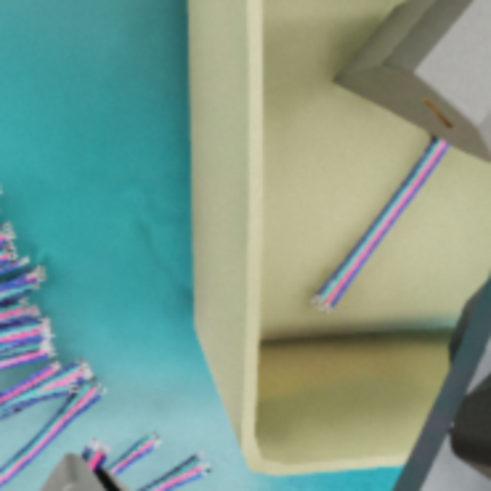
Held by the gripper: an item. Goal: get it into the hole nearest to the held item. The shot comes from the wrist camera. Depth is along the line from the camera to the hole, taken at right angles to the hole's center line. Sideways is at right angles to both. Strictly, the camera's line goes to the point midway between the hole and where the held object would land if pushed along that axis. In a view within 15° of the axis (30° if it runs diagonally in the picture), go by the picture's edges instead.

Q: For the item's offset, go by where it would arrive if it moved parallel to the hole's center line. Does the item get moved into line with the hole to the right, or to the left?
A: right
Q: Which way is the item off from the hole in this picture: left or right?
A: left
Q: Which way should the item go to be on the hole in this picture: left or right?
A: right
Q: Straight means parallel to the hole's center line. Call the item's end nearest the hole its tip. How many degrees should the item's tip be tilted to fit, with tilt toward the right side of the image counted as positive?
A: 10°
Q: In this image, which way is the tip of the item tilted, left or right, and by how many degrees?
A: Left, 10 degrees
